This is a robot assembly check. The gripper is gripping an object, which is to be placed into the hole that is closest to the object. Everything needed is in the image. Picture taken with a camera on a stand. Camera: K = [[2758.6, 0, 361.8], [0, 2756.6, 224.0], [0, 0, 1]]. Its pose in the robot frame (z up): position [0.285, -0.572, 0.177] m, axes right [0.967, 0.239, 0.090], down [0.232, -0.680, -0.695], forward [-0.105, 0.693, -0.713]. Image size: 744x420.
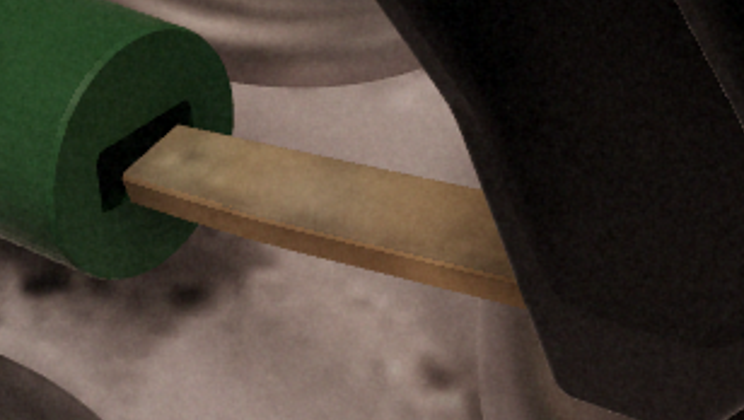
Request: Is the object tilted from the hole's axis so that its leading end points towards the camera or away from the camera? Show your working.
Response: Leading end at (155, 162)
30 mm back along its center line: (438, 229)
If it were straight, that would be at (448, 277)
The difference has a component of 22.9 px towards the camera
At about 7.13 px/mm, that's 22.9 / 7.13 = 3.2 mm
Its rear end leans asin(3.2 / 30) = 6° that way, so its leading end points away from the camera
Answer: Away
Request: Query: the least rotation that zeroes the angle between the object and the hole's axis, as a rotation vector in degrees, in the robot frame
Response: [4, 8, 0]
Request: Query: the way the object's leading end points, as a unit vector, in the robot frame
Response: [-0.83, 0.39, -0.40]
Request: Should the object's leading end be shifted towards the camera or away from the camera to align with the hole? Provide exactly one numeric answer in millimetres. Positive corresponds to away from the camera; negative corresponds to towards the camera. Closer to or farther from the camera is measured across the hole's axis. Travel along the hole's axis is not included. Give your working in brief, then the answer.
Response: Leading end at (155, 162), hole at (146, 155)
Gap along the axis ≈ 1.4 mm
Pushed straight in, it lands at (143, 157)
Its miss has a component of 2.3 px towards the camera
Scale that way ≈ 7.68 px/mm
Offset = 2.3 / 7.68 = 0.3 mm
Answer: 0.3
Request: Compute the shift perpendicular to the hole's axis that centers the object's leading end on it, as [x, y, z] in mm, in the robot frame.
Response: [0.2, 0.3, 0.0]
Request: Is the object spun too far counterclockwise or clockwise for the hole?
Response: Counterclockwise
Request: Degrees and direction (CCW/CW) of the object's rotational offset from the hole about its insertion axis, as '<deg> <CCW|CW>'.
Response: 10 CCW
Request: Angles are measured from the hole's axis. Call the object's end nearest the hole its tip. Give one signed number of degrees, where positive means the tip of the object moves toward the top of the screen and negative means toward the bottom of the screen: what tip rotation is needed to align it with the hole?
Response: 6
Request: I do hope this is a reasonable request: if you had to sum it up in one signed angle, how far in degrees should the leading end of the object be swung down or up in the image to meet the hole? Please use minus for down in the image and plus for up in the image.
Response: +6°
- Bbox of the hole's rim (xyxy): [95, 96, 196, 215]
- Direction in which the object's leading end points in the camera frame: [-0.75, -0.18, 0.64]
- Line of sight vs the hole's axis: 51 deg
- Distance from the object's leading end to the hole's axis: 0.4 mm
